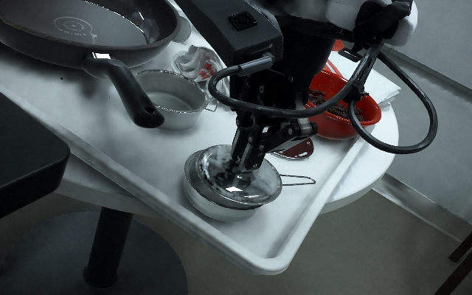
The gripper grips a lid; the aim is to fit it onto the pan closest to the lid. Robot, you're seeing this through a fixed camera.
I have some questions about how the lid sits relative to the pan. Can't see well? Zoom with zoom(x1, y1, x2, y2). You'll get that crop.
zoom(130, 110, 300, 280)
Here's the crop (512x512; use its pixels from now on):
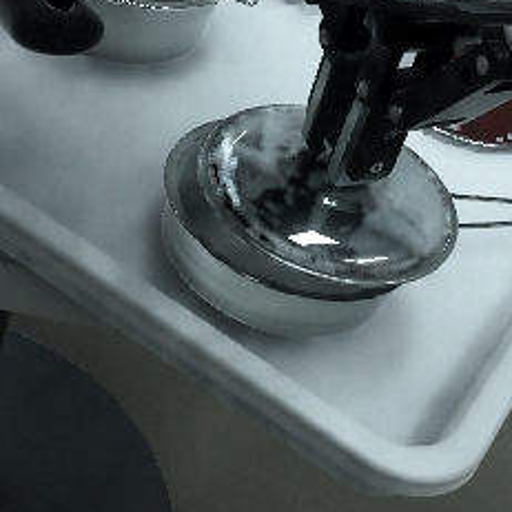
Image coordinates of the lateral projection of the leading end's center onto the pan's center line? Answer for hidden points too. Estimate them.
(310, 170)
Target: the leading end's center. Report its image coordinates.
(328, 192)
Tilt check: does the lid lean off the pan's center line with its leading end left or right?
Right
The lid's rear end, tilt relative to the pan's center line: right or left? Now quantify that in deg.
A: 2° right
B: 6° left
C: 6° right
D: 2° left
D
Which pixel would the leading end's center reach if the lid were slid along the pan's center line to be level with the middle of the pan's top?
(314, 225)
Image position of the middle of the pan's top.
(296, 202)
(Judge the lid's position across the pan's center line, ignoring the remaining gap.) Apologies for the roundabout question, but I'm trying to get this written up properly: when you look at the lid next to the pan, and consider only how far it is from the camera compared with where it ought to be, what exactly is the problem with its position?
It's too close to the camera
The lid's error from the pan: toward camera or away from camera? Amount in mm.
Toward camera, 8.3 mm.
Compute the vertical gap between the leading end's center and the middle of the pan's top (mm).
15.6 mm
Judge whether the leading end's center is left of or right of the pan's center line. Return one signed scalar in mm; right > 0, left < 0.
9.1
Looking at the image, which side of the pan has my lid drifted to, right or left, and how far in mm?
Right, 9.1 mm
